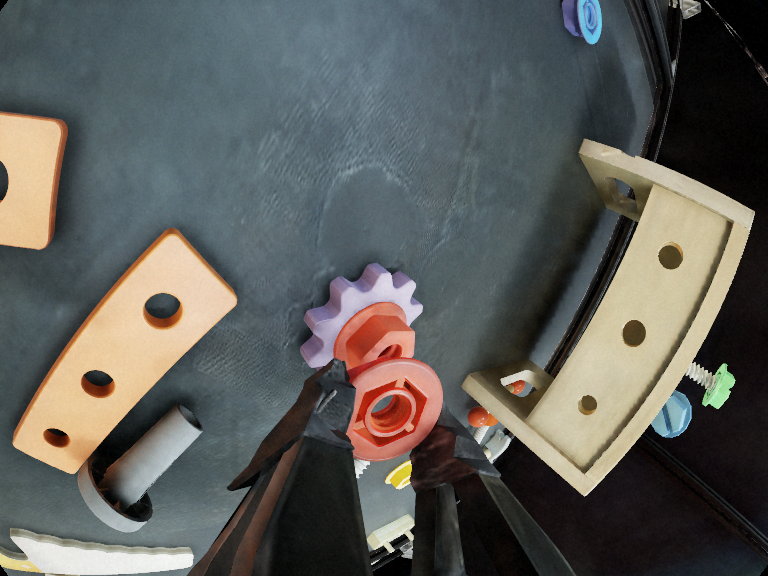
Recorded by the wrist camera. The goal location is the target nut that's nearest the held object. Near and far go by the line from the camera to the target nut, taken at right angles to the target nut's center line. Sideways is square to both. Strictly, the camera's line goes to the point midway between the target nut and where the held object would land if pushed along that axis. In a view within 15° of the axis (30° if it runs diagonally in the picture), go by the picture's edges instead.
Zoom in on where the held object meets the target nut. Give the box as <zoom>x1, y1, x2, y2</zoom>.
<zoom>210, 250, 460, 500</zoom>
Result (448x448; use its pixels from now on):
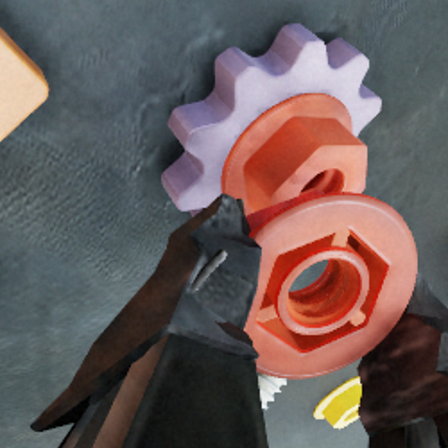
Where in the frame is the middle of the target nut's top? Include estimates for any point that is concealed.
(321, 193)
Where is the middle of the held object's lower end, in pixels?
(295, 259)
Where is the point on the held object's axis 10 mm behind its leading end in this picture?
(319, 287)
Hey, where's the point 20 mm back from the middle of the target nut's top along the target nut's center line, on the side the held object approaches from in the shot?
(381, 256)
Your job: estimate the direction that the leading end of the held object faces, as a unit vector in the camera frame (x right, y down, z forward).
[-0.40, -0.18, 0.90]
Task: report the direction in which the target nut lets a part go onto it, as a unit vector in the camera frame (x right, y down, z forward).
[-0.57, -0.48, 0.66]
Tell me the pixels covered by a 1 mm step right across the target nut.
4.7
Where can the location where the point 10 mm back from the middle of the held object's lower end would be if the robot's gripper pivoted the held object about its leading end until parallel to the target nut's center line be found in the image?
(329, 298)
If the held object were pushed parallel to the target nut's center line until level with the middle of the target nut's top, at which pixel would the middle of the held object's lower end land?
(250, 205)
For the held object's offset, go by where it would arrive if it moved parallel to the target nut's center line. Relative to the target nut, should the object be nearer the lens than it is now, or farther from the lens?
Farther
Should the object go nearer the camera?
No
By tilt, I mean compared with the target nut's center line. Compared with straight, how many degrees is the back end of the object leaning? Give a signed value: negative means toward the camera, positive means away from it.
-24°
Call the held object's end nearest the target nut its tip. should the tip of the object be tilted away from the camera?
no
